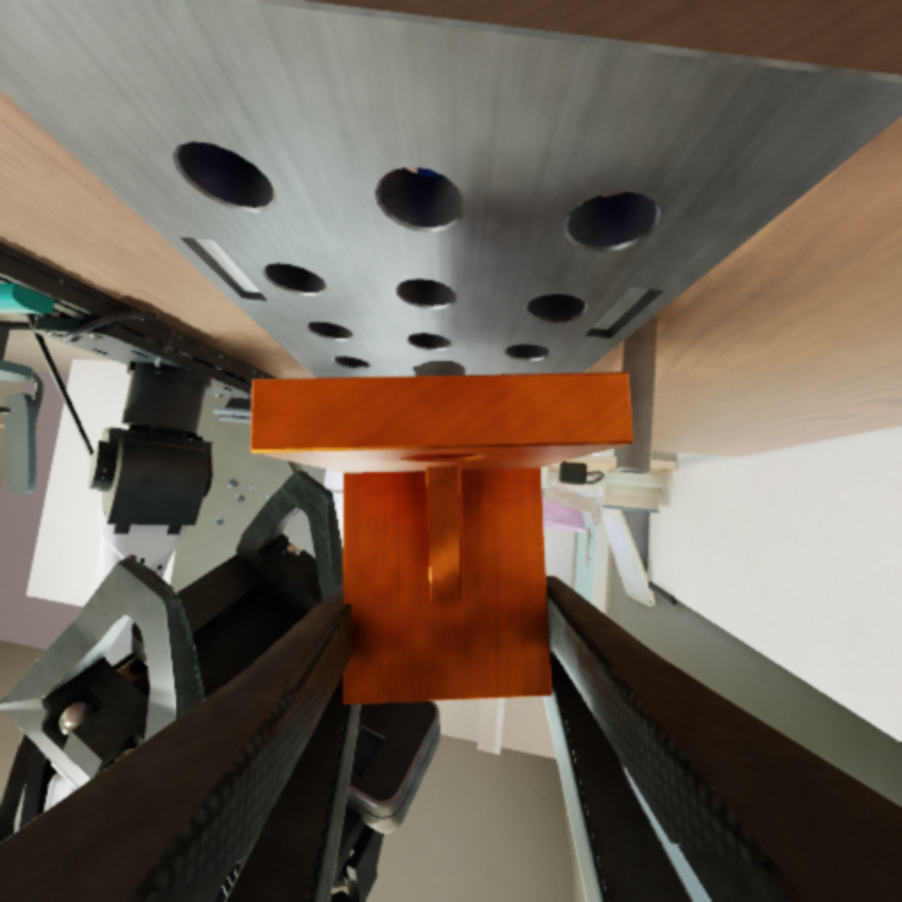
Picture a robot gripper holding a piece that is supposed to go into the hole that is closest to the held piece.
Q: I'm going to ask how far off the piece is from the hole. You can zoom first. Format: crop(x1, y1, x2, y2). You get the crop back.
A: crop(320, 210, 710, 600)
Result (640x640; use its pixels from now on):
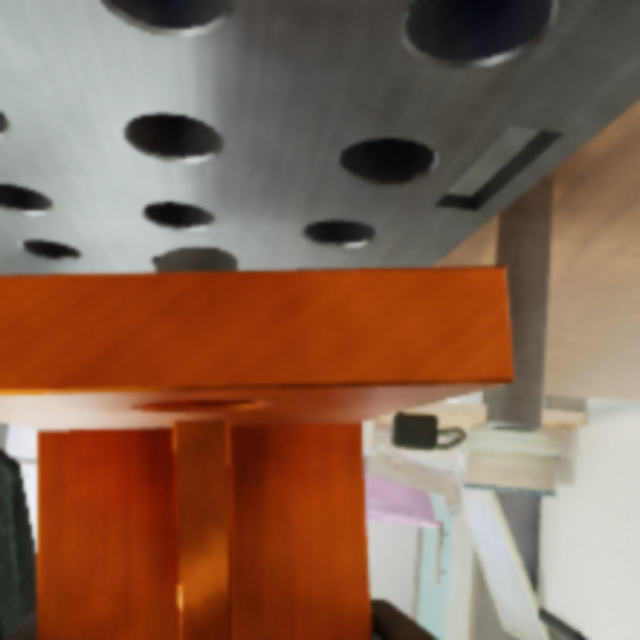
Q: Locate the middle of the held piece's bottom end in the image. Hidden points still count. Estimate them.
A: (196, 258)
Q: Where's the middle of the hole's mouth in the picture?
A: (174, 139)
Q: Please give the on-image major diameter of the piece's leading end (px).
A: 83 px
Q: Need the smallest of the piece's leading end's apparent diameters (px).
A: 26 px
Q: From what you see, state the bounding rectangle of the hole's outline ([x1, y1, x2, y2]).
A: [127, 114, 220, 161]
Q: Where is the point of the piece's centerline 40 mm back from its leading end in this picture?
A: (204, 599)
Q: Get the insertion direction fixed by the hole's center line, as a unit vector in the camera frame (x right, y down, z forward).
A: [0.10, -0.99, 0.10]
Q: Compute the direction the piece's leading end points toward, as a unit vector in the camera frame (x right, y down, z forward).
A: [-0.03, -0.99, 0.10]
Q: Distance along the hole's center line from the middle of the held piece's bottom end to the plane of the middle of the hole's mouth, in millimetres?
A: 11.4 mm
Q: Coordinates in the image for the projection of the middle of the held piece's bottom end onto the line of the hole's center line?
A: (163, 238)
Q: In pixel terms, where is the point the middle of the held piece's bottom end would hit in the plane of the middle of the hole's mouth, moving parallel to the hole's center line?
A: (206, 167)
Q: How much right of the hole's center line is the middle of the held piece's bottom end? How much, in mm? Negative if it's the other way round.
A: 4.0
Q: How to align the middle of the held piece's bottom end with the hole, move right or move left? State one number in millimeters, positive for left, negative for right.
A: 4.0
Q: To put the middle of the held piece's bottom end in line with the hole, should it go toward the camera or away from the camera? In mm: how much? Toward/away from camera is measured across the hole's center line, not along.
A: toward, 6.1 mm
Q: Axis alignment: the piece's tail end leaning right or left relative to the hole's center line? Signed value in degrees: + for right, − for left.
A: 7.2
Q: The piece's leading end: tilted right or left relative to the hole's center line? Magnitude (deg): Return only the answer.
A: left, 7.2°
